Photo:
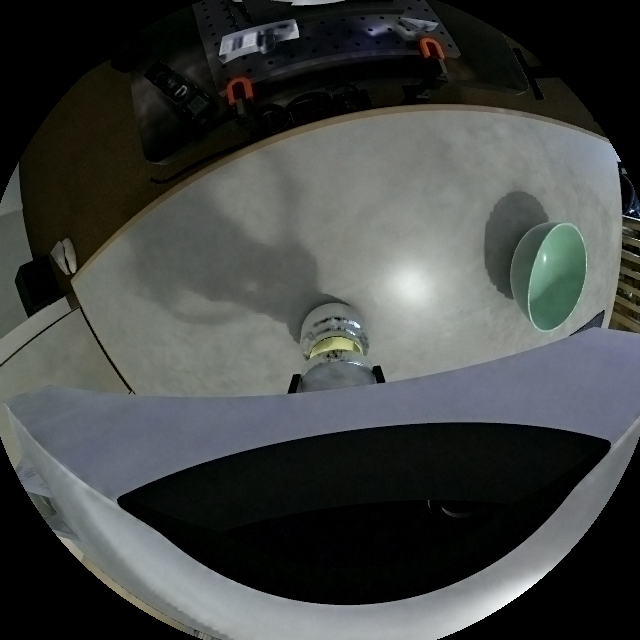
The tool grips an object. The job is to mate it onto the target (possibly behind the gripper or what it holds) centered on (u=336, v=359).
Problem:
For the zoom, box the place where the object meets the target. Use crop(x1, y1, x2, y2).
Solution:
crop(270, 280, 440, 450)
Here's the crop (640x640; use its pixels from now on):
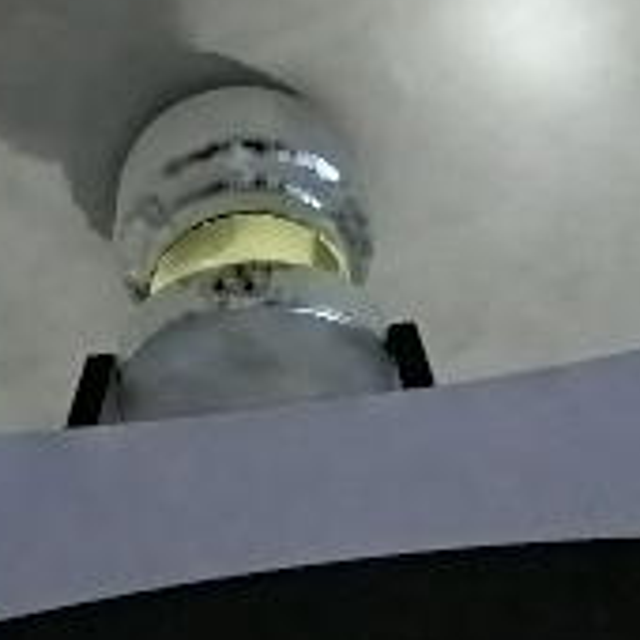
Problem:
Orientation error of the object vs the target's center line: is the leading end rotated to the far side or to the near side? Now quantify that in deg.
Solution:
11° to the near side
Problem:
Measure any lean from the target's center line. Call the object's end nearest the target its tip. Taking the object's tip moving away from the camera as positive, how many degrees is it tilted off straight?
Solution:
-11°
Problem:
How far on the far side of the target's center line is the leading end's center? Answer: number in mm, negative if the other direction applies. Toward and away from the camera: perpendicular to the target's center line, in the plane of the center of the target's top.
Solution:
-14.4
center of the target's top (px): (249, 300)
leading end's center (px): (255, 356)
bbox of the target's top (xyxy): [146, 212, 349, 378]
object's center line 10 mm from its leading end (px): (257, 390)
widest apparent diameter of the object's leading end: 275 px
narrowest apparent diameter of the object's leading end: 172 px
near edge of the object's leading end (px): (247, 259)
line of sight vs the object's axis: 51°
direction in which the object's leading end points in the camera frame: [0.01, -0.61, 0.79]
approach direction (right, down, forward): [0.01, -0.44, 0.90]
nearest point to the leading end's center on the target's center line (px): (257, 401)
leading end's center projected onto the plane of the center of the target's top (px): (247, 258)
